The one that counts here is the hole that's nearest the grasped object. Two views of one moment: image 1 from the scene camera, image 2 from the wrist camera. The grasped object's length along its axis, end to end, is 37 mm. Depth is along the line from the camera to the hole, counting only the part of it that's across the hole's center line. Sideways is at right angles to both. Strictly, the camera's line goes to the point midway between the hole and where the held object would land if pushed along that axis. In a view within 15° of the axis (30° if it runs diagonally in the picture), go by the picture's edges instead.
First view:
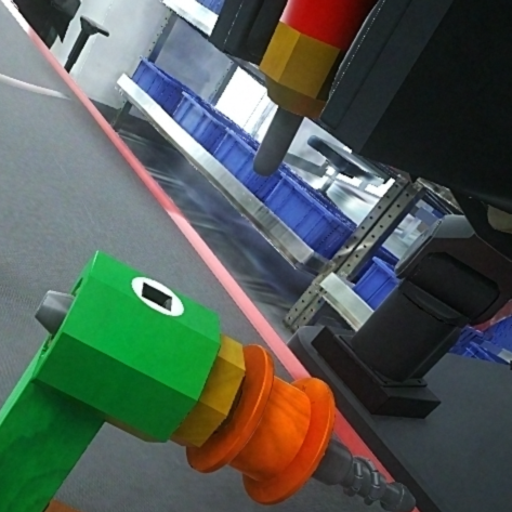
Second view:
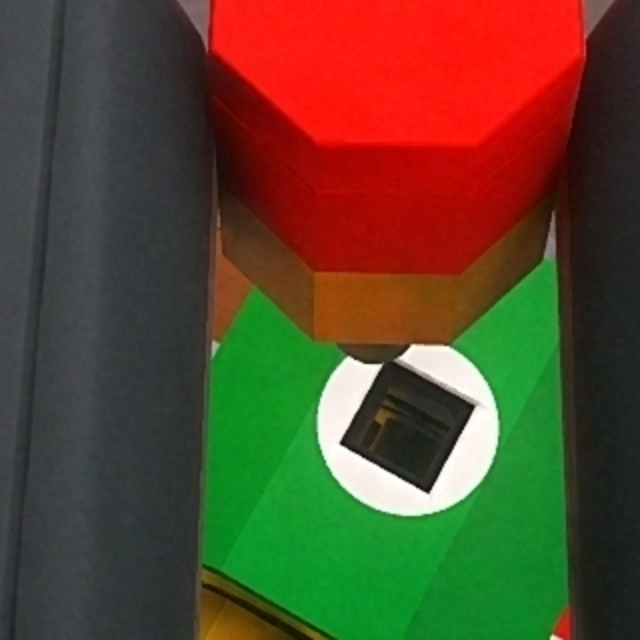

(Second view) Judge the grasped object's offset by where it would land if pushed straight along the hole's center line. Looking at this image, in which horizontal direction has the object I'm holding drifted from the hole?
To the left.

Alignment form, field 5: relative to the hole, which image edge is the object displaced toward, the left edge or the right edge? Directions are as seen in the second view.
Left edge

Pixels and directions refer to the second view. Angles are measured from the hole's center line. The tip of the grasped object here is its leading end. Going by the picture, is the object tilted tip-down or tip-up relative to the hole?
tip-down

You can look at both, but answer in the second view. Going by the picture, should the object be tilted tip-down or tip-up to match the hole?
tip-up

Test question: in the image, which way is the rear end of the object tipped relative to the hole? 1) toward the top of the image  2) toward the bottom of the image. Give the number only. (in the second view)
1

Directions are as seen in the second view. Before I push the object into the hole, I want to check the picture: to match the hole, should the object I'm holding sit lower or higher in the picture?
higher

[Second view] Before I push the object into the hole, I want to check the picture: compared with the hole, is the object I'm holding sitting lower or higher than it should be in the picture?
lower
